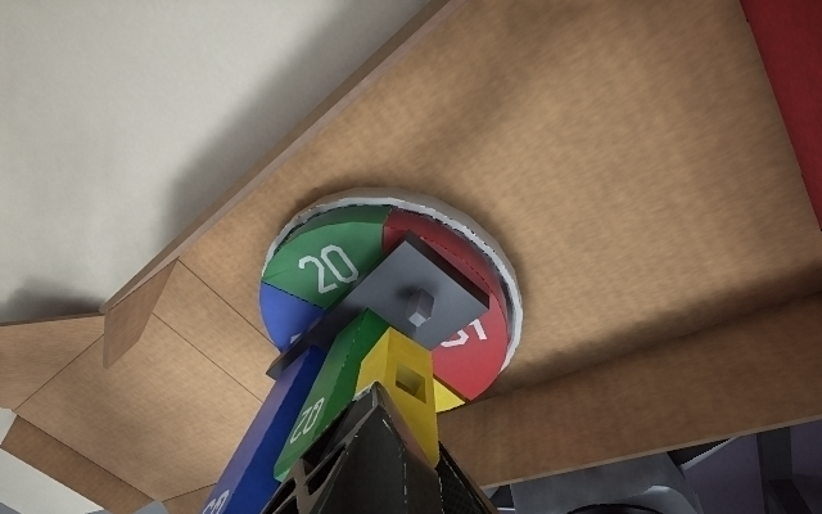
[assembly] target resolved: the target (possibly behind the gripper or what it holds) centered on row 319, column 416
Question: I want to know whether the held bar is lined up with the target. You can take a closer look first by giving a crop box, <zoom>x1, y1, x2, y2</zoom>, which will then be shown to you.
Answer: <zoom>260, 200, 510, 450</zoom>
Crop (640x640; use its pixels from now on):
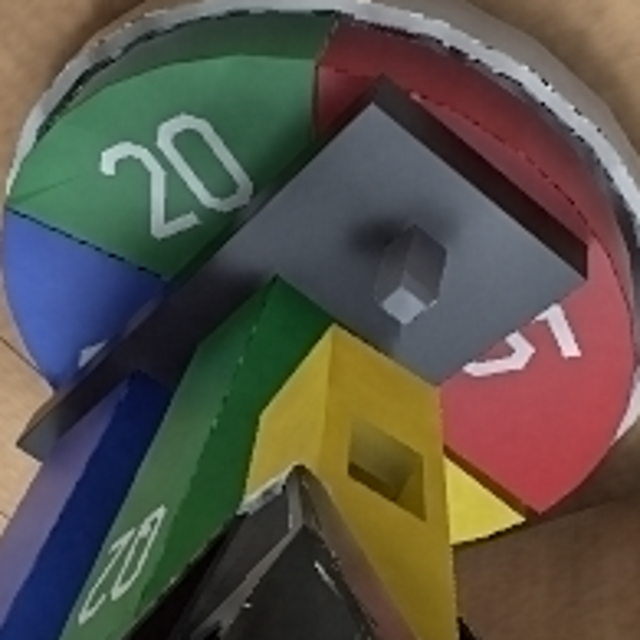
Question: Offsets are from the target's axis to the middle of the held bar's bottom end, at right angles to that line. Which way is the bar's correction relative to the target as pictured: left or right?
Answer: Right
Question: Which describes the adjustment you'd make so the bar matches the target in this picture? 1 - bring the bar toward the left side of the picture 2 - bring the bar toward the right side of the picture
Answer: 2
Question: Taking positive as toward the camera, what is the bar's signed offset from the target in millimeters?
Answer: +6.6 mm
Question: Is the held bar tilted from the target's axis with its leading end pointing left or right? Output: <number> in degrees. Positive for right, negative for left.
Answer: -7
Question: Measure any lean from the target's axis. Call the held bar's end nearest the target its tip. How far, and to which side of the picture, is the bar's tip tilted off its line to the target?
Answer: 7° to the left
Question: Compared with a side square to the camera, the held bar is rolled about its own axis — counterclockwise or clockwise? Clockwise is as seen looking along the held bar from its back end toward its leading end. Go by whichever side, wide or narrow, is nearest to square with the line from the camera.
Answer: clockwise
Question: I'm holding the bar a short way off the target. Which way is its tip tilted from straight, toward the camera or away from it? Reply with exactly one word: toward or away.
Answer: away
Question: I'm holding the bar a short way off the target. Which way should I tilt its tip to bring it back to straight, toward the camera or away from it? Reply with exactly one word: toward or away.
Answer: toward
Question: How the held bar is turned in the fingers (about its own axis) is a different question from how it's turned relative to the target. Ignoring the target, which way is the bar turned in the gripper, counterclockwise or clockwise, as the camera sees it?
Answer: It's turned counterclockwise in the gripper.
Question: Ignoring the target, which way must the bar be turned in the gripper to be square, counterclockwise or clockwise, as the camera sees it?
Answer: It must be turned clockwise in the gripper.
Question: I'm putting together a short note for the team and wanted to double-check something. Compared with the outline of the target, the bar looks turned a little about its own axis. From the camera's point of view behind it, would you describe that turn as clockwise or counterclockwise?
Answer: Counterclockwise
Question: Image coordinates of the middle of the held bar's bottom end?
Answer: (349, 402)
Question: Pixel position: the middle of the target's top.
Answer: (402, 306)
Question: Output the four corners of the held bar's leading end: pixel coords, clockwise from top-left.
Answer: (333, 321), (440, 389), (364, 478), (260, 414)
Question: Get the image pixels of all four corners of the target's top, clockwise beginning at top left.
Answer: (372, 304), (400, 282), (433, 308), (404, 330)
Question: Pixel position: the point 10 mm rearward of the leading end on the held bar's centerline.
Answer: (345, 460)
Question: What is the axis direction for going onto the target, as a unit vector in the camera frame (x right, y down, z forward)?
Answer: [0.18, -0.53, 0.83]
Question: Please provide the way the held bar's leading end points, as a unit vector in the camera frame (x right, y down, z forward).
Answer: [0.00, -0.33, 0.94]
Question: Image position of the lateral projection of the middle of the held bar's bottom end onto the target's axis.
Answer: (367, 449)
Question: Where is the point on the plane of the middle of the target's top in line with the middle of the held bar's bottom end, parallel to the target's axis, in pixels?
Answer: (388, 262)
